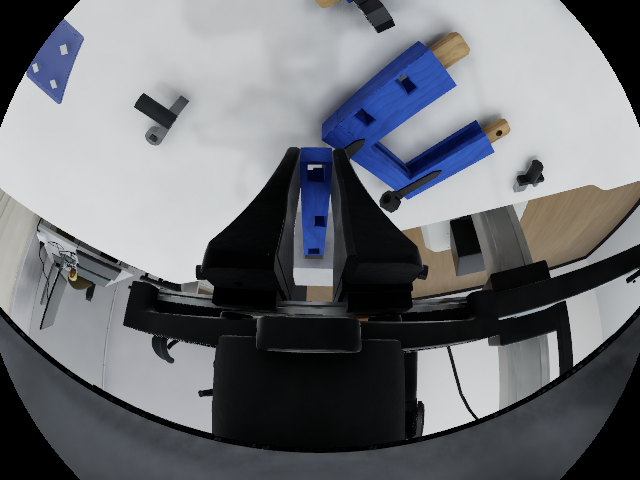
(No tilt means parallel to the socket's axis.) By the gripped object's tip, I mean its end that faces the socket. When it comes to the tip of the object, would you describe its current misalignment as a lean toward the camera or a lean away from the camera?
Toward
